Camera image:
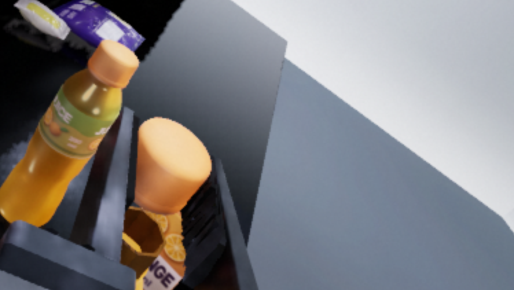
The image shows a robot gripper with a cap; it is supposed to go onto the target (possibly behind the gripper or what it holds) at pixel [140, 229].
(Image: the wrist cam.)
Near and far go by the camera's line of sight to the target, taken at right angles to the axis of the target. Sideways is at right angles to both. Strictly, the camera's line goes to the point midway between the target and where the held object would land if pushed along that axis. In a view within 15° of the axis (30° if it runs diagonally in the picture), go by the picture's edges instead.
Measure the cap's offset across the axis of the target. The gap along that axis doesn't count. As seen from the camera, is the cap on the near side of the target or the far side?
near
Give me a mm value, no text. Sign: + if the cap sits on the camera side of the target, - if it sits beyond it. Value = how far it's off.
6
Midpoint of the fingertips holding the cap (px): (160, 153)
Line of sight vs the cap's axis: 53°
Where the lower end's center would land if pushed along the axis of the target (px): (117, 223)
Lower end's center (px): (151, 180)
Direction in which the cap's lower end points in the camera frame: [-0.52, 0.72, 0.46]
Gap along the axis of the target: 26 mm
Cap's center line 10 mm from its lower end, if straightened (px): (165, 161)
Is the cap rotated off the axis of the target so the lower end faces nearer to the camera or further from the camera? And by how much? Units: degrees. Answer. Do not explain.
4° further
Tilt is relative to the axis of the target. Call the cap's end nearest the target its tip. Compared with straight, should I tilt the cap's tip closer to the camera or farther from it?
Closer to the camera.
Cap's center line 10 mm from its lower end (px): (164, 162)
